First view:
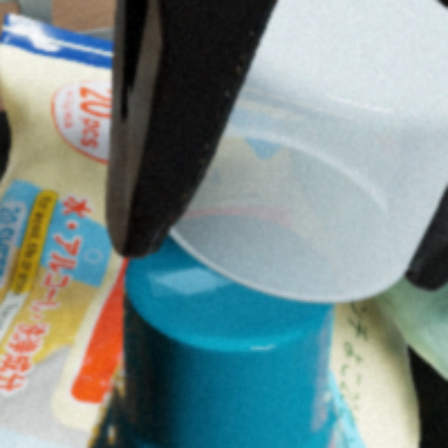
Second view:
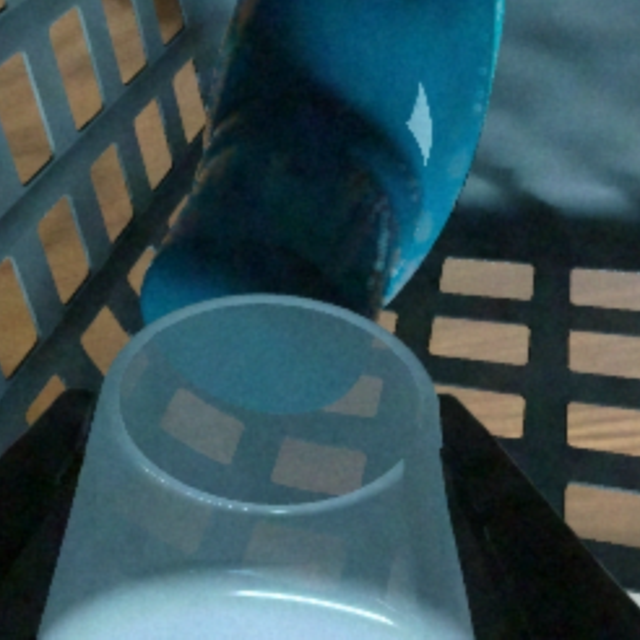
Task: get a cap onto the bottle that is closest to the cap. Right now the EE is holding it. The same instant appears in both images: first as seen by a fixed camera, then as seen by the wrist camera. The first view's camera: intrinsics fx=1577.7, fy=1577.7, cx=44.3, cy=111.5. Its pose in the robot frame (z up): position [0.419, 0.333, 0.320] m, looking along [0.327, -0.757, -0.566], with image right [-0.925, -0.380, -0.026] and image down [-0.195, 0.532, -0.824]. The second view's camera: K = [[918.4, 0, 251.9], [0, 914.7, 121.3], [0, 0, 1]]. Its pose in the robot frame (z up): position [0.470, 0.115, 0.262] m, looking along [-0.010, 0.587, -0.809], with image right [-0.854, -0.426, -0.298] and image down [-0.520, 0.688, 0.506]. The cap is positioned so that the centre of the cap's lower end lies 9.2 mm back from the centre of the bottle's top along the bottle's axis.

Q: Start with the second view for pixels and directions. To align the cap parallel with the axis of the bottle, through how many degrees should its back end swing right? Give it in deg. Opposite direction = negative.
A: -14
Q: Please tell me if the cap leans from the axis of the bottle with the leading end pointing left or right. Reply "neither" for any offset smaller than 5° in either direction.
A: left
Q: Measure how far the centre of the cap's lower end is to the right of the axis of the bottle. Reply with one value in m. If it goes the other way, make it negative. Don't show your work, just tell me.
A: 0.005
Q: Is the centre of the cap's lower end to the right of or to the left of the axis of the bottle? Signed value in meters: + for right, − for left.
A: 0.005
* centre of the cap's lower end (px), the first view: [276, 211]
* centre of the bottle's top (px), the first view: [230, 272]
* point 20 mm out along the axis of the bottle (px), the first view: [237, 139]
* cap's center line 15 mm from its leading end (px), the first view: [316, 110]
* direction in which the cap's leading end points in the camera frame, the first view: [-0.22, 0.80, 0.55]
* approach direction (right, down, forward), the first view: [0.03, 0.82, 0.57]
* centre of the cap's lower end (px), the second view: [268, 413]
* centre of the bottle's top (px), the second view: [246, 336]
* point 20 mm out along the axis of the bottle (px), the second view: [179, 490]
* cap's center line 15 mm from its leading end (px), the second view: [261, 556]
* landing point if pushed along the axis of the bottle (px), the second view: [293, 347]
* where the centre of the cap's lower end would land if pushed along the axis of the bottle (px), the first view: [272, 270]
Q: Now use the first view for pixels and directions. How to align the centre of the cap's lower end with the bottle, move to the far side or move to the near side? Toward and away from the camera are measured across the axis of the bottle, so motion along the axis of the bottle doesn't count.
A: near side
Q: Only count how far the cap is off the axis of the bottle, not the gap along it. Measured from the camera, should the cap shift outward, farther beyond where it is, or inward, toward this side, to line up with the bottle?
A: Inward
